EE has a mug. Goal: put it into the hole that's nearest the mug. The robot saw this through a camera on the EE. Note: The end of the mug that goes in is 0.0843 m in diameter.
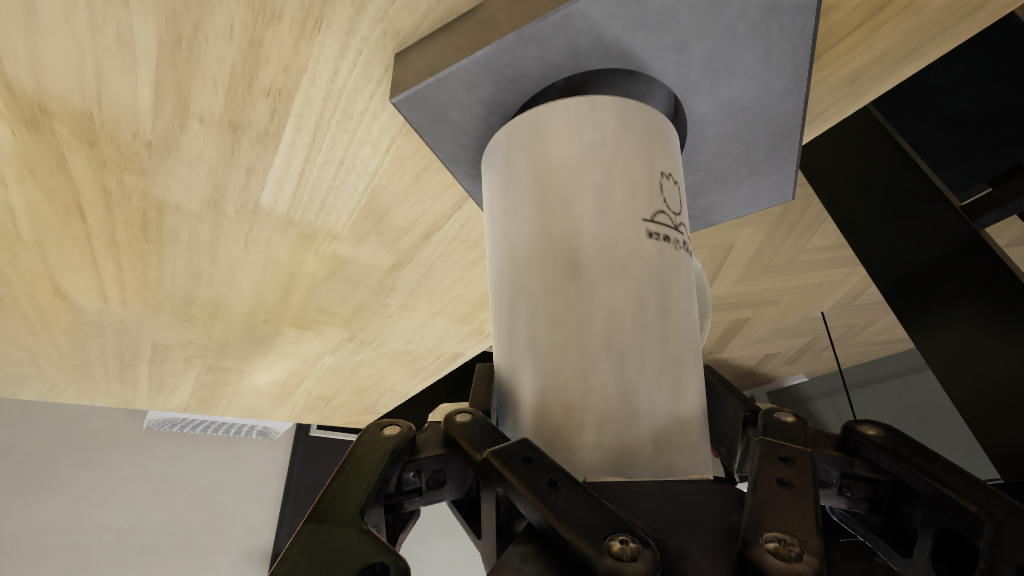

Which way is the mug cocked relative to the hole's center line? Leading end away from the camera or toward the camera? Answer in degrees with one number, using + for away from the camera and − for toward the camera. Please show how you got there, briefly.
If it were straight, the mug would be seen about 44° from end-on
It's seen about 55° from end-on
Its rear end leans 55 - 44 = 11° away from the camera, so its leading end points toward the camera
Answer: -11
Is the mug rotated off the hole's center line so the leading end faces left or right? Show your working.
Leading end at [576, 166]
50 mm back along its center line: [585, 272]
If it were straight, that would be at [597, 258]
The difference has a component of 15.0 px left
At about 2.62 px/mm, that's 15.0 / 2.62 = 5.7 mm
Its rear end leans asin(5.7 / 50) = 7° that way, so its leading end points right
Answer: right
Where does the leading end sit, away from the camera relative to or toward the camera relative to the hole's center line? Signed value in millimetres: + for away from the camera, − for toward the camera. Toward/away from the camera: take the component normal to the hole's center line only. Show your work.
Leading end at [576, 166], hole at [589, 159]
Gap along the axis ≈ 10.6 mm
Pushed straight in, it lands at [573, 149]
Its miss has a component of 13.7 px toward the camera
Scale that way ≈ 1.65 px/mm
Offset = 13.7 / 1.65 = 8.3 mm
Answer: -8.3
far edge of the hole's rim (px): [601, 217]
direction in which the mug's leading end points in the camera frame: [-0.02, -0.94, 0.33]
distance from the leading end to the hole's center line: 10.2 mm
